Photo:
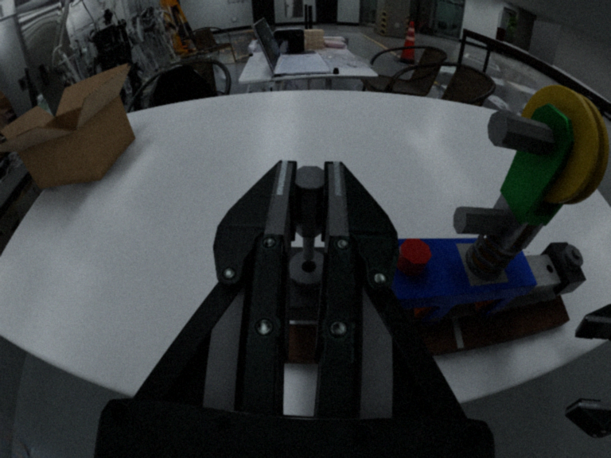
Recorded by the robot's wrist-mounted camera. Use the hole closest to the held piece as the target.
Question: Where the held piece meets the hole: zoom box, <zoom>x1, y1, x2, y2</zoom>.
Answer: <zoom>260, 190, 360, 290</zoom>
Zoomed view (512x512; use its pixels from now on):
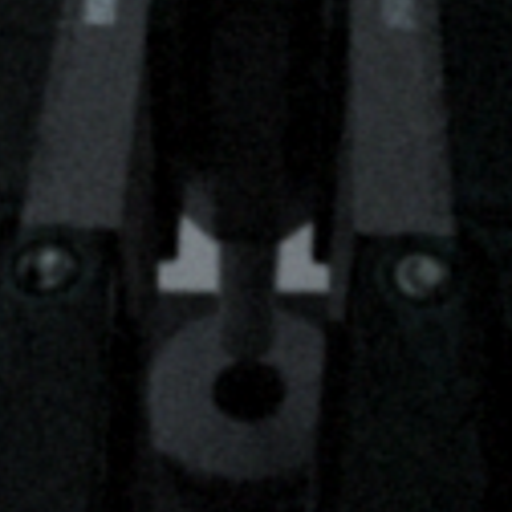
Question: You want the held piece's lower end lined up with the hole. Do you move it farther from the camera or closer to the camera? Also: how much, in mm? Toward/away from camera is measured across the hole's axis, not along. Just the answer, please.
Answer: farther, 2 mm
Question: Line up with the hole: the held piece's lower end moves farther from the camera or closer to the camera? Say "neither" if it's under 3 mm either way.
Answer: neither
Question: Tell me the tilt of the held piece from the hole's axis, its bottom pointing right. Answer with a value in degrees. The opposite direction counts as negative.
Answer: -1
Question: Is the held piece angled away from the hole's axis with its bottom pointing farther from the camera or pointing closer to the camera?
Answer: farther
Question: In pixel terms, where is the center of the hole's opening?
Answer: (249, 390)
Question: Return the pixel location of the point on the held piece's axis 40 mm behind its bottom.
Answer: (251, 77)
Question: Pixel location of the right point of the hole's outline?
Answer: (280, 390)
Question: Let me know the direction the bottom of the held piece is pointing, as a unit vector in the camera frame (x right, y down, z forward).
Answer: [0.00, 0.64, 0.77]
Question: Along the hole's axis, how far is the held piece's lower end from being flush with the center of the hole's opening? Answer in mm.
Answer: 13 mm
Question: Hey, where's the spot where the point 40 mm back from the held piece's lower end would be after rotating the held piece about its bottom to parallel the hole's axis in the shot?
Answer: (240, 68)
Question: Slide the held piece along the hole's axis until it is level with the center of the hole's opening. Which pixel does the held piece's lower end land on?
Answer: (247, 405)
